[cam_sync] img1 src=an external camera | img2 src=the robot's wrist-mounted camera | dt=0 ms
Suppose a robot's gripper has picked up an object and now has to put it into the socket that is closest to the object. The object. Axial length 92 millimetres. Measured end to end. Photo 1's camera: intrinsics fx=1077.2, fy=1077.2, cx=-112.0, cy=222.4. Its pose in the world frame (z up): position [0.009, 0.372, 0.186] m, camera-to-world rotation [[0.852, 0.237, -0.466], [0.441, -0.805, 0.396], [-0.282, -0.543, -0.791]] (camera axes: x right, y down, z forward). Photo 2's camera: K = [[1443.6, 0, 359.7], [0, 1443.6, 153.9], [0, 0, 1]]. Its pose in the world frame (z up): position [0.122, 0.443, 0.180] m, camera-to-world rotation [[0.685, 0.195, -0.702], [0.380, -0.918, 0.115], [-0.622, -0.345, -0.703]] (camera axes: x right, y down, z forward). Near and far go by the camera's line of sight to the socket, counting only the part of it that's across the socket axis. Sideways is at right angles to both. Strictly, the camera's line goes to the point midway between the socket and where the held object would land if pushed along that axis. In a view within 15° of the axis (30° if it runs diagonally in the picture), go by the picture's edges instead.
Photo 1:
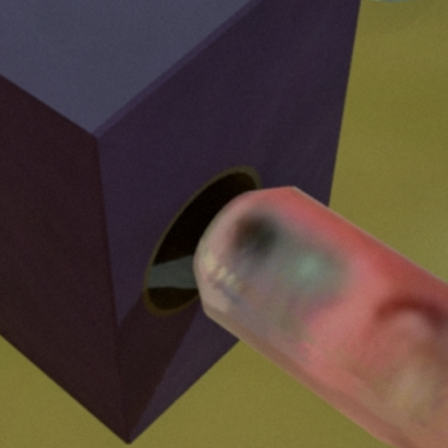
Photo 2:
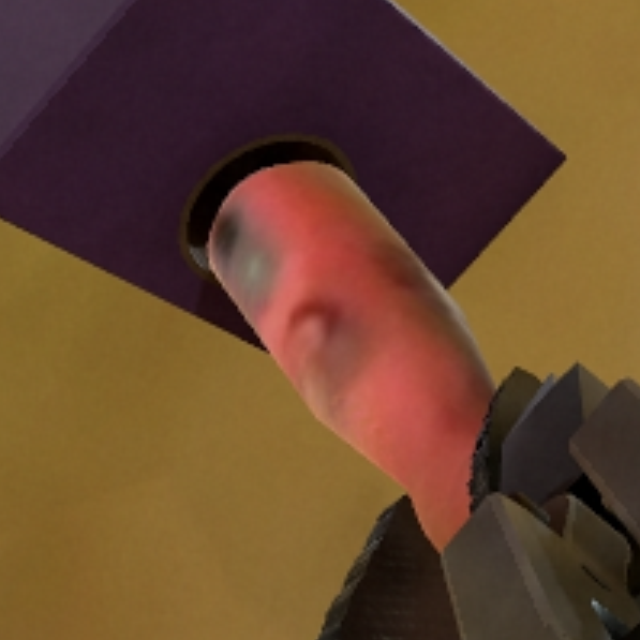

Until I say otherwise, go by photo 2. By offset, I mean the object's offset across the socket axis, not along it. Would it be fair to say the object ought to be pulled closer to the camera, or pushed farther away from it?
pushed

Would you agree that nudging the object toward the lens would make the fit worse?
Yes

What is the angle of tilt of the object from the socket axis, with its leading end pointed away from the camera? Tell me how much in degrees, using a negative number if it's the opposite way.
0

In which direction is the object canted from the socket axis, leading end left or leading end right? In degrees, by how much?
1° right

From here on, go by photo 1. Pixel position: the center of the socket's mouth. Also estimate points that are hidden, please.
(204, 242)

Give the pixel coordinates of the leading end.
(226, 234)

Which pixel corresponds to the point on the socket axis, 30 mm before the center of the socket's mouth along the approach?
(382, 363)

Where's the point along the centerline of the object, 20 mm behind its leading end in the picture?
(344, 316)

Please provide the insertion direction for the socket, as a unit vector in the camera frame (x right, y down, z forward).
[-0.62, -0.53, 0.58]

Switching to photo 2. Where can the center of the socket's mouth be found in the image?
(271, 212)

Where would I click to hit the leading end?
(271, 209)

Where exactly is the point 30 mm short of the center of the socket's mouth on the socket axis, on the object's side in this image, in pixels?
(379, 347)

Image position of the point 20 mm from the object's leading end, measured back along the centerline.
(340, 300)

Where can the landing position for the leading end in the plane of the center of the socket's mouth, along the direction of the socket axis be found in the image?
(260, 196)

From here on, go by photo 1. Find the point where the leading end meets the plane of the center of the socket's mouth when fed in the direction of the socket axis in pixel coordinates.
(209, 223)

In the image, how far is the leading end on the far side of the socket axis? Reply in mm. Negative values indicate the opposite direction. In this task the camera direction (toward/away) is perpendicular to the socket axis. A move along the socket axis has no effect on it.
-2.6
